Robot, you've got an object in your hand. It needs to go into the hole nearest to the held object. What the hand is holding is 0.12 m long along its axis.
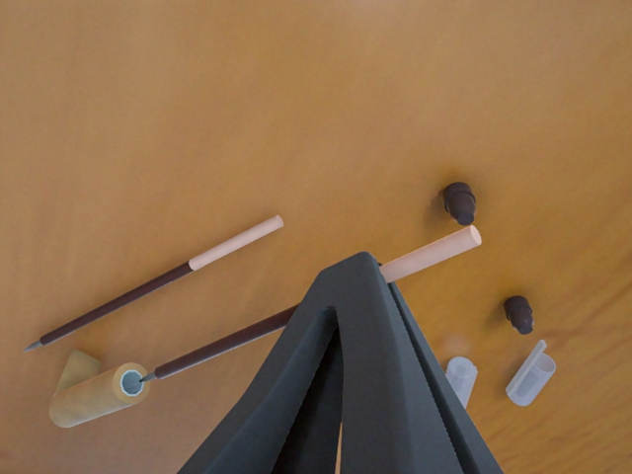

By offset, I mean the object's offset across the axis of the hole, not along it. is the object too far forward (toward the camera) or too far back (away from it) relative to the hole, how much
too far back, 2.1 mm

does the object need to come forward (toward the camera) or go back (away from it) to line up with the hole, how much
forward, 2.1 mm

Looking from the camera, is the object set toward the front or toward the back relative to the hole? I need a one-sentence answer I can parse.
It is set toward the back.
